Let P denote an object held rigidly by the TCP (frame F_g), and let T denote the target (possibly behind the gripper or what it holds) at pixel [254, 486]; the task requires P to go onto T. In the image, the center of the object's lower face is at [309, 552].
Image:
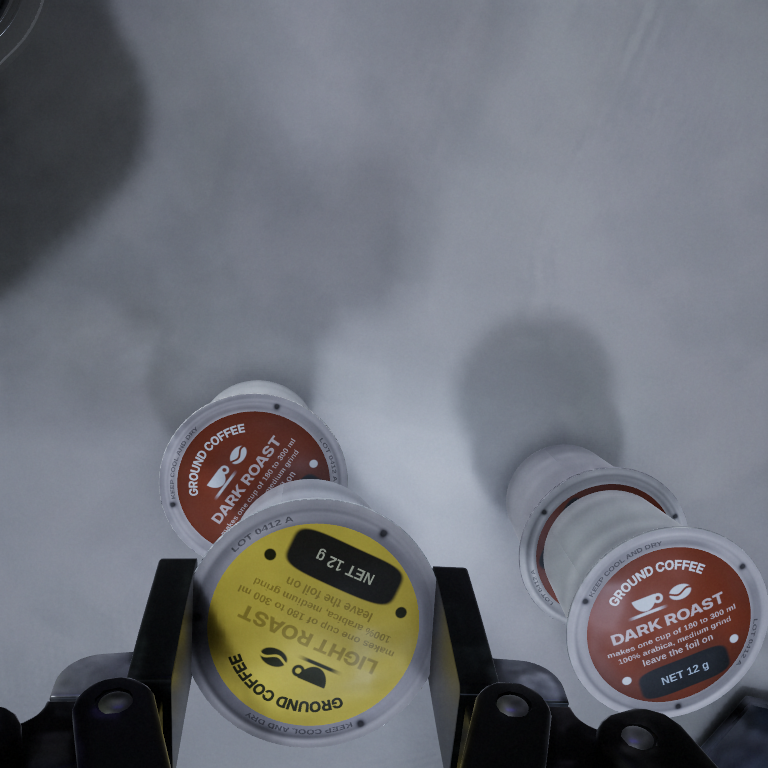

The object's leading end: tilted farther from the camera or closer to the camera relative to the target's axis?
farther
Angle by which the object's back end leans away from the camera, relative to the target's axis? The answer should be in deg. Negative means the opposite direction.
-6
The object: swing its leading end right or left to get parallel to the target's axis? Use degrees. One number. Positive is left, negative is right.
1
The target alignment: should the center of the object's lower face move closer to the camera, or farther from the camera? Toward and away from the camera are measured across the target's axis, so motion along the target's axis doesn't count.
closer
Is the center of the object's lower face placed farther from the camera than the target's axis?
yes
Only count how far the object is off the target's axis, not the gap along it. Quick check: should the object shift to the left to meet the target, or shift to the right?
It should shift to the left.
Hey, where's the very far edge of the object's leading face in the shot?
[308, 626]
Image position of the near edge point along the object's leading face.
[309, 477]
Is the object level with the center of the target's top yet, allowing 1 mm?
no
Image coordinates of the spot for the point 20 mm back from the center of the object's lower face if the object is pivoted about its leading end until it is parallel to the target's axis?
[312, 590]
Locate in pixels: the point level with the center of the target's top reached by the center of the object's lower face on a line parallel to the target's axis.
[306, 509]
